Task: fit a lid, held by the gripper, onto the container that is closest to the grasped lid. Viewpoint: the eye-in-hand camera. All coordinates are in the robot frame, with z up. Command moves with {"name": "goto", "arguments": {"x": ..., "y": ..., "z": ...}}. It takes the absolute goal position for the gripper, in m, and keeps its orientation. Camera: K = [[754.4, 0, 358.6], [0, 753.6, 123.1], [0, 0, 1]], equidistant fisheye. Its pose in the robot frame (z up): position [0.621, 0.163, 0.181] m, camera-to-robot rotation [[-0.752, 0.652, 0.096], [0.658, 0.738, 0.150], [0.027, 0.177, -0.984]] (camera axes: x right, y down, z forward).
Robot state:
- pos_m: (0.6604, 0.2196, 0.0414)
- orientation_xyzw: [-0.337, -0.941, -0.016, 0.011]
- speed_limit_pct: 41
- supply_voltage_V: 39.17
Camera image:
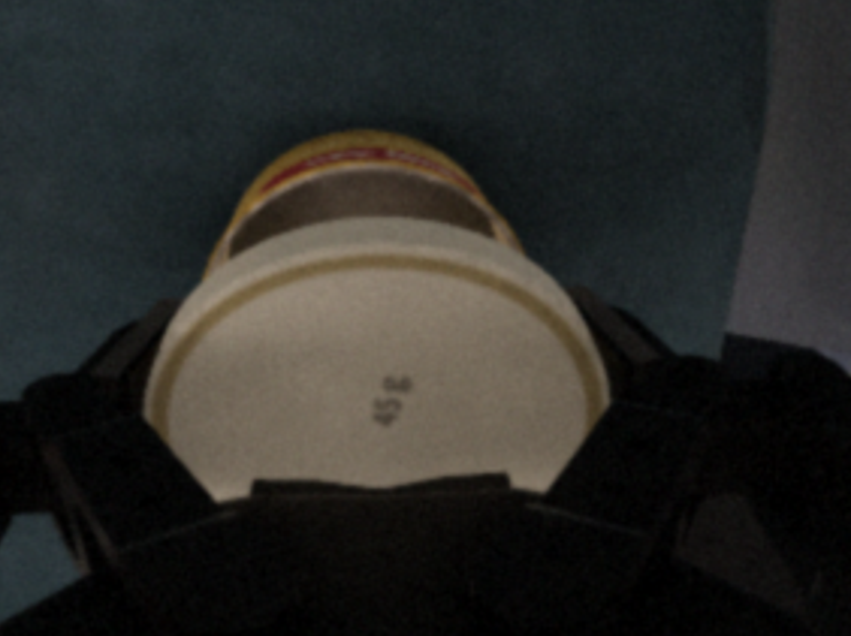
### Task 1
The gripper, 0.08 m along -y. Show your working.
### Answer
Now at (0.6604, 0.2196, 0.0414)
Move by (0.0000, -0.0800, 0.0000)
x: 0.6604 + 0.0000 = 0.6604
y: 0.2196 - 0.0800 = 0.1396
z: 0.0414 + 0.0000 = 0.0414
Final answer: {"name": "goto", "arguments": {"x": 0.6604, "y": 0.1396, "z": 0.0414}}
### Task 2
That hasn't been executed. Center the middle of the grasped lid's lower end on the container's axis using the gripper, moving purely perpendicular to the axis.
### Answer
{"name": "goto", "arguments": {"x": 0.6602, "y": 0.2194, "z": 0.0414}}
